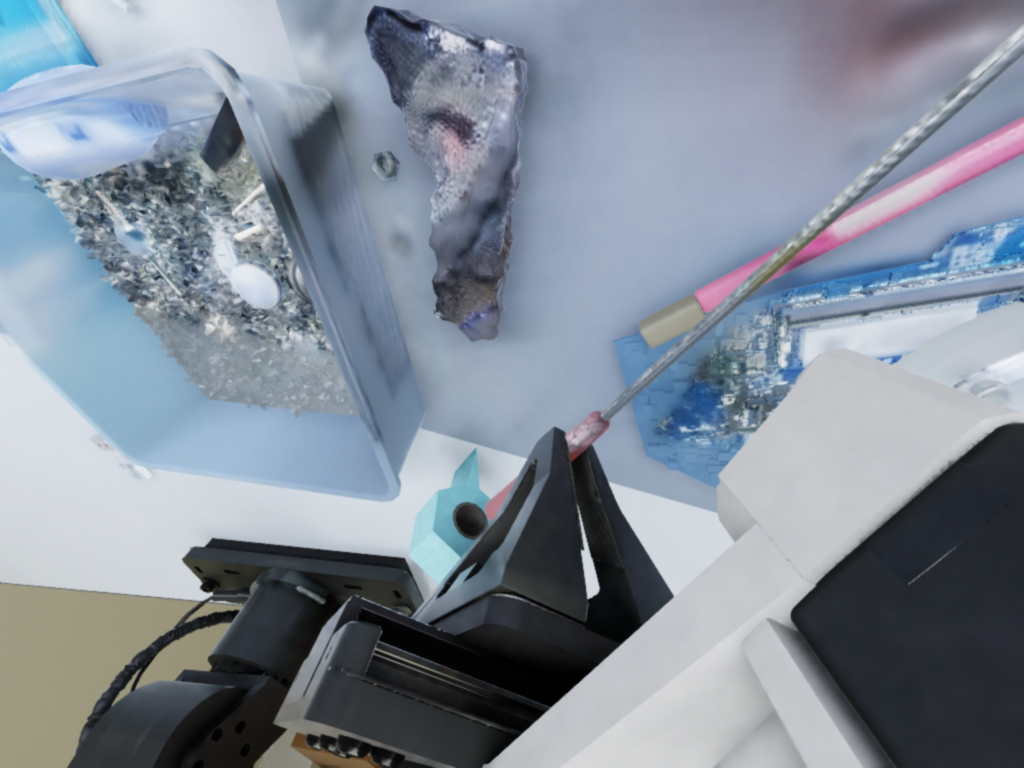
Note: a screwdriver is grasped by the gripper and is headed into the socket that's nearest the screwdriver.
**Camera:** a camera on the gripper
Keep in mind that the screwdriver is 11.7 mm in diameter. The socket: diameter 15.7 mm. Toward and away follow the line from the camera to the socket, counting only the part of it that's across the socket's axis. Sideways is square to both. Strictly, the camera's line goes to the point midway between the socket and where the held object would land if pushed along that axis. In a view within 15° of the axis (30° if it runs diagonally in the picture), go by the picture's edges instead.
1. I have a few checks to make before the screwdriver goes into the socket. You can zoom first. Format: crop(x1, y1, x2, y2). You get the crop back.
crop(420, 490, 520, 590)
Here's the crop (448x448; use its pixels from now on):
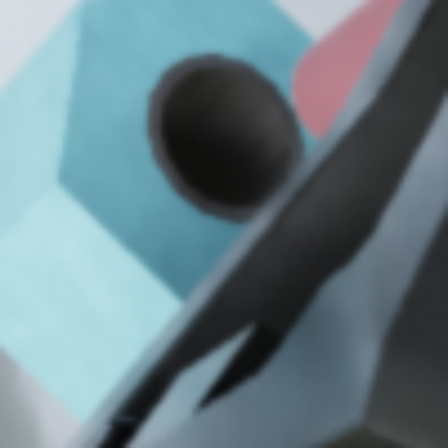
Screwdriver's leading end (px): (331, 104)
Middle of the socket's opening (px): (227, 135)
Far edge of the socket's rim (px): (270, 96)
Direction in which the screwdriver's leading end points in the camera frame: [-0.48, 0.60, 0.64]
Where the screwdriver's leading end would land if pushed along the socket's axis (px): (289, 143)
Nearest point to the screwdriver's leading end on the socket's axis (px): (269, 95)
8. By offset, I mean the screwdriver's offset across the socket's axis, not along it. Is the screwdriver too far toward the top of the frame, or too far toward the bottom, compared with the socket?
Too far toward the bottom
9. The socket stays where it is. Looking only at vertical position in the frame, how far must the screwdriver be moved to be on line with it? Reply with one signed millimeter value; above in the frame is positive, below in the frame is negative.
+5 mm
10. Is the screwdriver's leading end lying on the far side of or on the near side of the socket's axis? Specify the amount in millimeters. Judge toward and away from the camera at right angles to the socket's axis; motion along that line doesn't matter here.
Far side, 6 mm
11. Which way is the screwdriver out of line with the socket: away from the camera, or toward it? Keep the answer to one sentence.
It is out of line away from the camera.
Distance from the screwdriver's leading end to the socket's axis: 8 mm
